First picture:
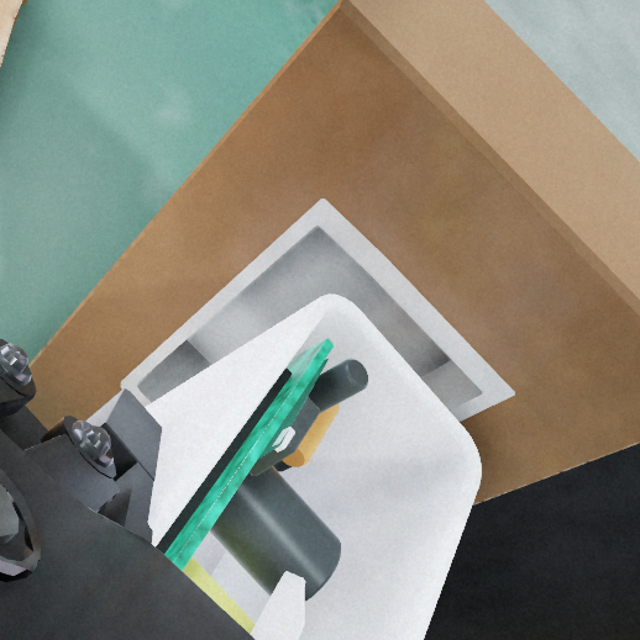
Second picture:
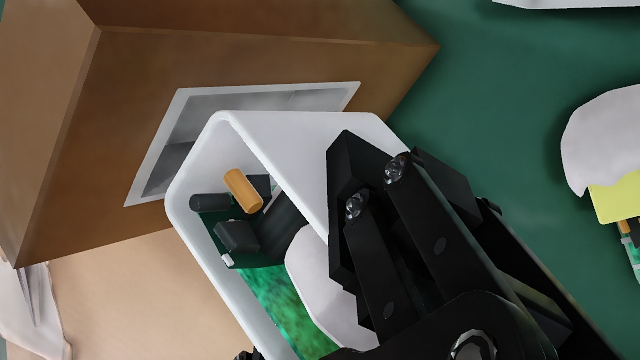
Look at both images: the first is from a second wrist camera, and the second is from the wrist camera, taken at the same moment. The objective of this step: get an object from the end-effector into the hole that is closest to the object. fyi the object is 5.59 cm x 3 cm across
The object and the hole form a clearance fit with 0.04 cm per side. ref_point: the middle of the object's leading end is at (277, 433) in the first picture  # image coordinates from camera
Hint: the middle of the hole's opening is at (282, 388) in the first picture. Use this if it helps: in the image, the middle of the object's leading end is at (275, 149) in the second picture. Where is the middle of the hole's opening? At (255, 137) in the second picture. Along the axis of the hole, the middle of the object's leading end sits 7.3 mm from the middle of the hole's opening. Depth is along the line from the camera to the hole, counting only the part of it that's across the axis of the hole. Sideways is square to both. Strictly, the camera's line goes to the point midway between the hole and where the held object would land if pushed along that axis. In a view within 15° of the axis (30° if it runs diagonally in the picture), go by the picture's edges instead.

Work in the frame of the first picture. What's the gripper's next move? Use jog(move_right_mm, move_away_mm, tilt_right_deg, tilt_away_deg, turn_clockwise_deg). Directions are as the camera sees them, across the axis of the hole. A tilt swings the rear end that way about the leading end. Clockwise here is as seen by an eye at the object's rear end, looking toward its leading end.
jog(-3.2, 0.0, 0, 1, -4)

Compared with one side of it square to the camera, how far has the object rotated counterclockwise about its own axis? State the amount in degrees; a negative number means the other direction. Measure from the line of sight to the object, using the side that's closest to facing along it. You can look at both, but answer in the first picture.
-20

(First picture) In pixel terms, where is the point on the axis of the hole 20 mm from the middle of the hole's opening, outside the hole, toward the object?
(214, 482)

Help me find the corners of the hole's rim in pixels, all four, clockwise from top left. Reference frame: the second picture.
(188, 95), (351, 87), (298, 164), (138, 198)

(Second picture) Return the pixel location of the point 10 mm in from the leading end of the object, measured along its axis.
(299, 178)

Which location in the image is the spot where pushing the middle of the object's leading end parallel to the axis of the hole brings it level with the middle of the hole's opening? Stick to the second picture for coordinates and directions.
(258, 128)

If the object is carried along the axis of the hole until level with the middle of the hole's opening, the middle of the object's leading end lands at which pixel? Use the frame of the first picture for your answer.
(300, 400)
